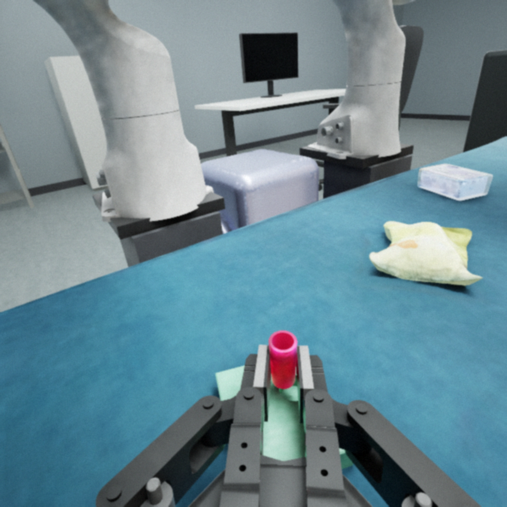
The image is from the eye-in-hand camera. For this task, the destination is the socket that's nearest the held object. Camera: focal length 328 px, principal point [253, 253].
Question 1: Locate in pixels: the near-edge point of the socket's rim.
[295, 401]
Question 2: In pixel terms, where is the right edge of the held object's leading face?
[295, 379]
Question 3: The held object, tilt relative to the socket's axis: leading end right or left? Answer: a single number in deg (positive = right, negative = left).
-1
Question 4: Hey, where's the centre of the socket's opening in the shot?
[294, 387]
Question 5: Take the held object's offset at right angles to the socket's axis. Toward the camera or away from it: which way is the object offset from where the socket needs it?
Away
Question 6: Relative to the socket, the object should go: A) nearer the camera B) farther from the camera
A
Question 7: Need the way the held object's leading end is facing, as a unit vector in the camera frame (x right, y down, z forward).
[0.06, 0.82, 0.57]
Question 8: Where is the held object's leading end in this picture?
[283, 379]
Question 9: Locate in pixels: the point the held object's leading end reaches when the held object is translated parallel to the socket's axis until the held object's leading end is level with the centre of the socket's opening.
[283, 384]
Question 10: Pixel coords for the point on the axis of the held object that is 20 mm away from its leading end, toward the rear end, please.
[283, 358]
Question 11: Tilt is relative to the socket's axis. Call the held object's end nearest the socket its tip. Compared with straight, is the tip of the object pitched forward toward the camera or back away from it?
The tip is pitched back away from the camera.
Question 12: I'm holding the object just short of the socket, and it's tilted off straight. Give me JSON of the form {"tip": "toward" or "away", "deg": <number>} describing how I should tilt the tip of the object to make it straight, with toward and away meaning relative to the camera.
{"tip": "toward", "deg": 6}
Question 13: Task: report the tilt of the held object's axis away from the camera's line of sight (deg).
34°
